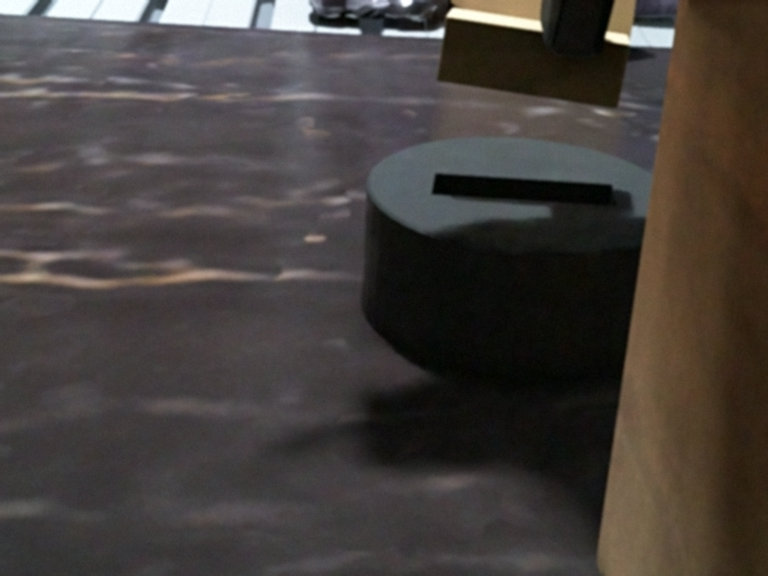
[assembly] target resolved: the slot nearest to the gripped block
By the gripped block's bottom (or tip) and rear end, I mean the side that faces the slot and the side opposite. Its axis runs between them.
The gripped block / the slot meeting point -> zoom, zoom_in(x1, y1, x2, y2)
zoom_in(370, 0, 730, 360)
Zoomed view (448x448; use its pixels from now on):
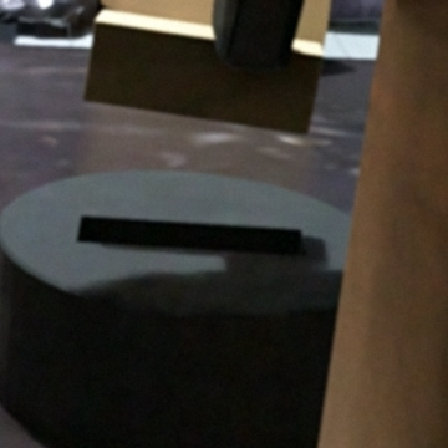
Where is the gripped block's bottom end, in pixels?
(196, 111)
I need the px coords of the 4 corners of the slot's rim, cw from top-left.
(76, 214), (301, 229), (310, 257), (76, 242)
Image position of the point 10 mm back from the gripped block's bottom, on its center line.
(205, 58)
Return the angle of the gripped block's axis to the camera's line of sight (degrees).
79°
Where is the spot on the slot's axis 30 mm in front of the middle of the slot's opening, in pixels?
(207, 81)
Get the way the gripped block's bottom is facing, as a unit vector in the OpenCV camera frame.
[-0.14, 0.93, 0.34]
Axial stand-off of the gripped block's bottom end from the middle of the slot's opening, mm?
23.1 mm
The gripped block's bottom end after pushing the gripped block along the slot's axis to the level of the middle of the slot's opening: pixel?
(183, 228)
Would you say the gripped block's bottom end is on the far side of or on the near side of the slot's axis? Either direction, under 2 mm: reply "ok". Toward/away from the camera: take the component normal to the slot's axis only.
Far side
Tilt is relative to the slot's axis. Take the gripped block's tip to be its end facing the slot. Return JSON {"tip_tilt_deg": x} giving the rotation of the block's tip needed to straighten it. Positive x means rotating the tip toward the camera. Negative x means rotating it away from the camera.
{"tip_tilt_deg": -6}
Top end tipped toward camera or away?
away
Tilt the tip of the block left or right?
Right
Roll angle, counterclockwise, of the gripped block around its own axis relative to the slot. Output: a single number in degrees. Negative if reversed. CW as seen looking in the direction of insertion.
-3
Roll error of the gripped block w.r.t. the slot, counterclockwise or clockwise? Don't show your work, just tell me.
Clockwise
